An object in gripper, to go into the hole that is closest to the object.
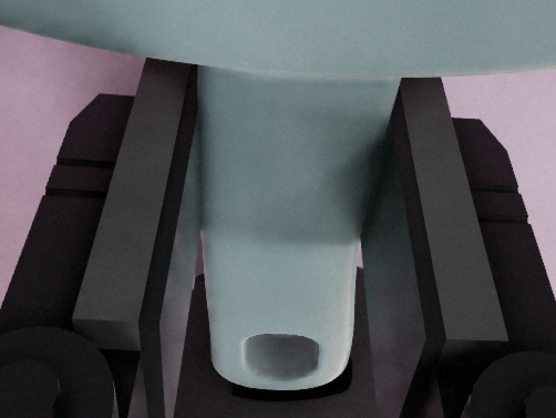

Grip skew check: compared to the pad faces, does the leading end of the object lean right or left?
Right
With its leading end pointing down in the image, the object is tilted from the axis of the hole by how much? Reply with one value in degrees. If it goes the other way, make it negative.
11.6
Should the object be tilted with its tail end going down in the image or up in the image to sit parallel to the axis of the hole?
Down
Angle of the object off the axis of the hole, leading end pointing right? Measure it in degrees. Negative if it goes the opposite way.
-3.0
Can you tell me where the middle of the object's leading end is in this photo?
x=281, y=369
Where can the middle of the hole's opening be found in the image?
x=286, y=373
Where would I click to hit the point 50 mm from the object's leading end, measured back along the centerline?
x=281, y=207
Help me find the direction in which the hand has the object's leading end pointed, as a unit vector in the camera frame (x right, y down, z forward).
[-0.02, 0.67, 0.74]
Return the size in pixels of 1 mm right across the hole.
5.5
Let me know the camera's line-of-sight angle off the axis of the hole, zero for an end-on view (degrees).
10.5 degrees
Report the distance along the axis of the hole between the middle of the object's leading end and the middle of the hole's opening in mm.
Can't tell exactly when looking along the axis: probably 0 to 11 mm. A side view would help.
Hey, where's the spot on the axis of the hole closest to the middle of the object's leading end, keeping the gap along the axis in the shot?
x=284, y=366
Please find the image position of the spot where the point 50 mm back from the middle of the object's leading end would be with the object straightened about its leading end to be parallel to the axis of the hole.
x=257, y=286
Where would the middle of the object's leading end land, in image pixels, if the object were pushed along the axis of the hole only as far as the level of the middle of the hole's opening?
x=283, y=376
